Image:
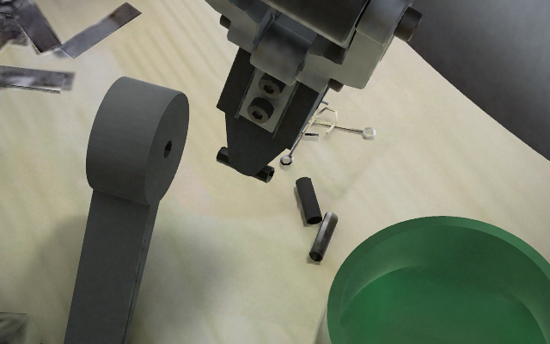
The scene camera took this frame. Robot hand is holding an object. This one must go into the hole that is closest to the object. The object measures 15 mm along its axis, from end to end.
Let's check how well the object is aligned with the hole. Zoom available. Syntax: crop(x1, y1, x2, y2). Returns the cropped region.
crop(120, 40, 330, 250)
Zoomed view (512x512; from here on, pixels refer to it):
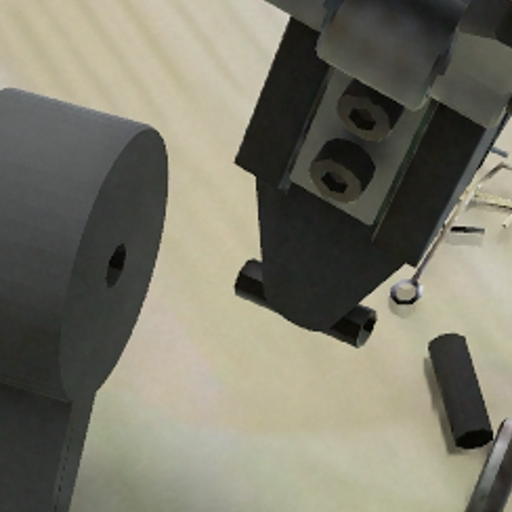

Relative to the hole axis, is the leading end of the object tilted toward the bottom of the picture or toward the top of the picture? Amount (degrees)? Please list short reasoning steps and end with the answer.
Leading end at [244, 276]
10 mm back along its center line: [326, 312]
If it were straight, that would be at [331, 301]
The difference has a component of 11.7 px toward the bottom of the picture
At about 9.33 px/mm, that's 11.7 / 9.33 = 1.3 mm
Its rear end leans asin(1.3 / 10) = 7° that way, so its leading end points toward the top of the picture
So: 7° up

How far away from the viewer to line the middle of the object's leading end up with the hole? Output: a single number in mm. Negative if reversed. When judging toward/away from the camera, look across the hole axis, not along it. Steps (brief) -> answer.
Leading end at [244, 276], hole at [116, 265]
Gap along the axis ≈ 16.4 mm
Pushed straight in, it lands at [103, 236]
Its miss has a component of 19.8 px toward the viewer
Scale that way ≈ 2.56 px/mm
Offset = 19.8 / 2.56 = 7.7 mm
So: 7.7

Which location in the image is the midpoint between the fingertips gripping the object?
[296, 317]

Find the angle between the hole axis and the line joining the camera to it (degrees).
74

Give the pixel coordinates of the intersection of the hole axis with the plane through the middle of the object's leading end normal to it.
[253, 305]
